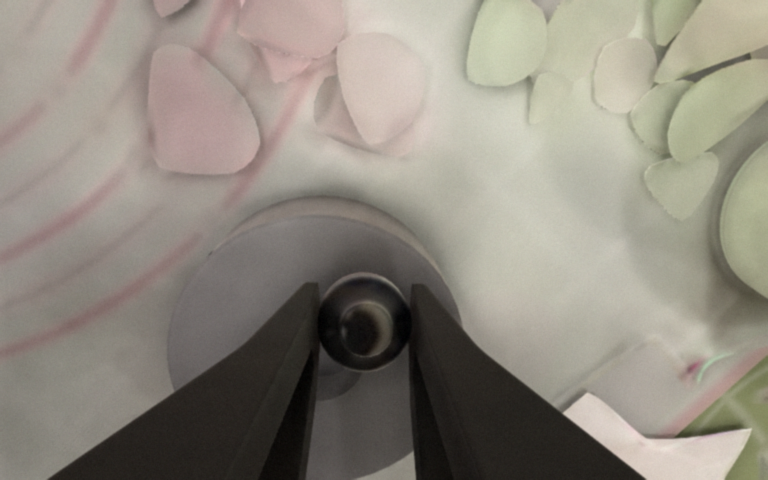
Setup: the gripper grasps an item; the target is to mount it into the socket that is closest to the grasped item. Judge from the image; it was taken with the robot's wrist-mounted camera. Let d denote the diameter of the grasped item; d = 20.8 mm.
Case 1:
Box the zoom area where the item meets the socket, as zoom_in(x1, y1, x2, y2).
zoom_in(240, 150, 560, 470)
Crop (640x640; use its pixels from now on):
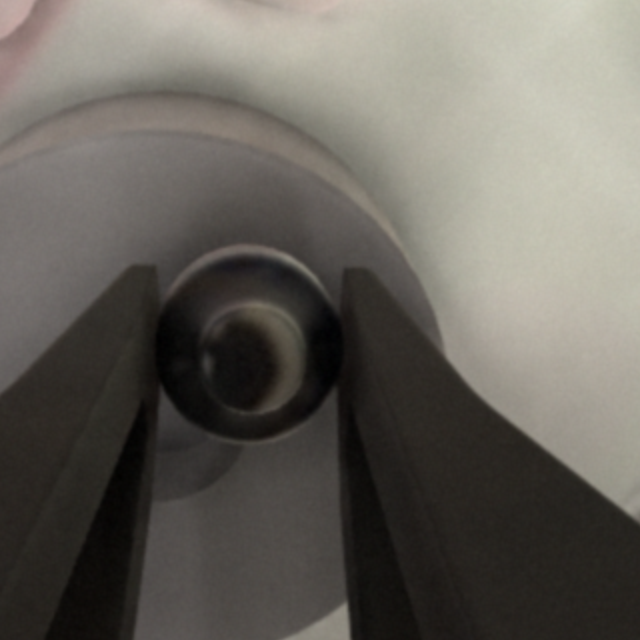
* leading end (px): [246, 334]
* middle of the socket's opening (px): [157, 420]
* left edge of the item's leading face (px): [157, 331]
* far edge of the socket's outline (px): [155, 501]
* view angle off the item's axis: 4.3 degrees
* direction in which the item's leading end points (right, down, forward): [-0.06, 0.07, 1.00]
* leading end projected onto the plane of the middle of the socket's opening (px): [245, 320]
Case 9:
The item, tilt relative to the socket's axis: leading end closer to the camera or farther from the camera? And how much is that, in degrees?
19.2 degrees farther
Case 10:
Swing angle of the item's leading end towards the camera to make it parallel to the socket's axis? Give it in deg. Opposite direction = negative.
19.2
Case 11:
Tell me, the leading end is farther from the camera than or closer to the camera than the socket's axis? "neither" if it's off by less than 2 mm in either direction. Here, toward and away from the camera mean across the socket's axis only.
closer
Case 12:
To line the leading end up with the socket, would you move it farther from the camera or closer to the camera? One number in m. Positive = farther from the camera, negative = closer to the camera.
0.014
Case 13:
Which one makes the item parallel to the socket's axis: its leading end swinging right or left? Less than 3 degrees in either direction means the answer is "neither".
neither
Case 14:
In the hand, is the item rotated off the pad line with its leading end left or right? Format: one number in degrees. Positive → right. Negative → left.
-1.9
